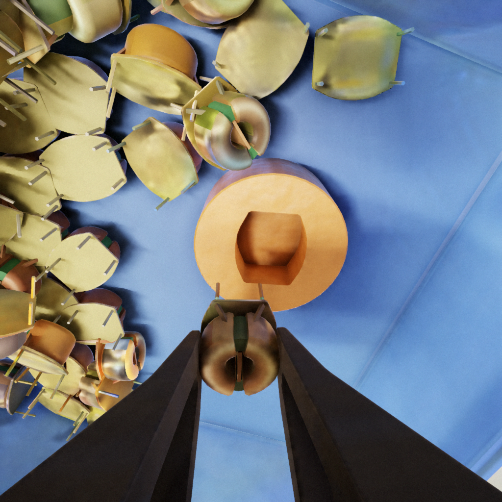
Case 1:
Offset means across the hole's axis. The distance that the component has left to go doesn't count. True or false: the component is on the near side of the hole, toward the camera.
False
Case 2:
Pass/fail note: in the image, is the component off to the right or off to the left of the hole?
Off to the left
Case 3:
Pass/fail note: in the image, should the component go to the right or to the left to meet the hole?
To the right
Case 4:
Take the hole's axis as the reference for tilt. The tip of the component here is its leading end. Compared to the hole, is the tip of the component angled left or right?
Left.
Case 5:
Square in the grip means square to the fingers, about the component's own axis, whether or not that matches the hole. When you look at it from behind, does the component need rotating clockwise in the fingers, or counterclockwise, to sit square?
counterclockwise
